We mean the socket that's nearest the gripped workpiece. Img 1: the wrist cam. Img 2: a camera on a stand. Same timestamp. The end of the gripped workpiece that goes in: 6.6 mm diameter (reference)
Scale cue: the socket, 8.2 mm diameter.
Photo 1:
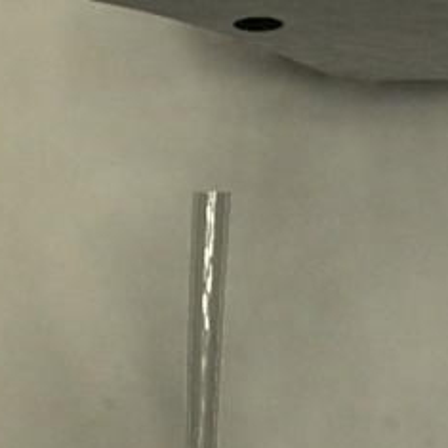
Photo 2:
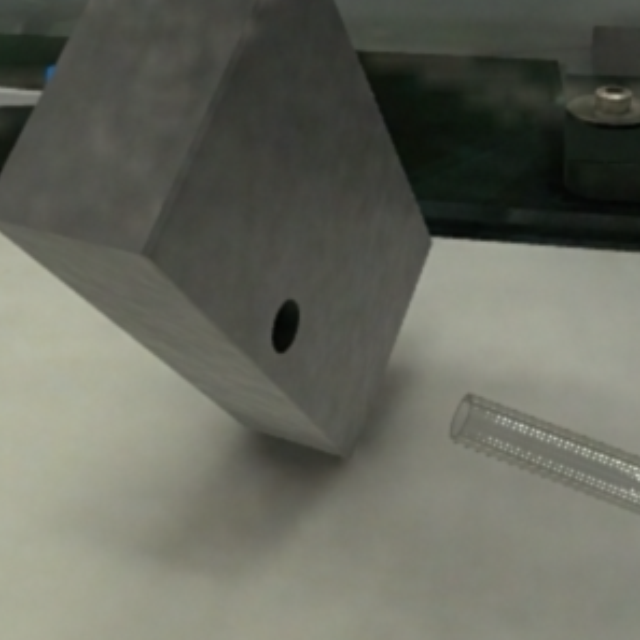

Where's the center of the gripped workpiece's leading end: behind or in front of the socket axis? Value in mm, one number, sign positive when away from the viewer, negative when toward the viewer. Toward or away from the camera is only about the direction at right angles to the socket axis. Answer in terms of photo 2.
-6
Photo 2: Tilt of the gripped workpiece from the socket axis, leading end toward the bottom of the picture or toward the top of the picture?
Up
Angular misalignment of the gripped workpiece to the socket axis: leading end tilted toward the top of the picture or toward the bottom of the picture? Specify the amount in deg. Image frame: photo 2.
5° up
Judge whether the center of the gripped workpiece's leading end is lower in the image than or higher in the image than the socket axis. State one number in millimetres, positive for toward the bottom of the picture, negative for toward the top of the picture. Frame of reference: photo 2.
6
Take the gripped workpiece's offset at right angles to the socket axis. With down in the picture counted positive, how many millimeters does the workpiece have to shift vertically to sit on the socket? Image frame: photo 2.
-6 mm
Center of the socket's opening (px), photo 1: (258, 24)
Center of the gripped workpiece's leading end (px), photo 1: (212, 191)
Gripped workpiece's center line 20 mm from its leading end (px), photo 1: (206, 304)
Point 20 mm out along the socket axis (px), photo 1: (260, 132)
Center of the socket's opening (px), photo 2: (285, 326)
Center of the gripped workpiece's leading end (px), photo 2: (461, 417)
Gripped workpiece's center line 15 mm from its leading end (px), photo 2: (572, 460)
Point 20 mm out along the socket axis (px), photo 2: (413, 359)
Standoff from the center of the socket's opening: 30 mm
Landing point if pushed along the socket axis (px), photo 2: (257, 360)
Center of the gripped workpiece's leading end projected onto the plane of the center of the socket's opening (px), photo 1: (207, 28)
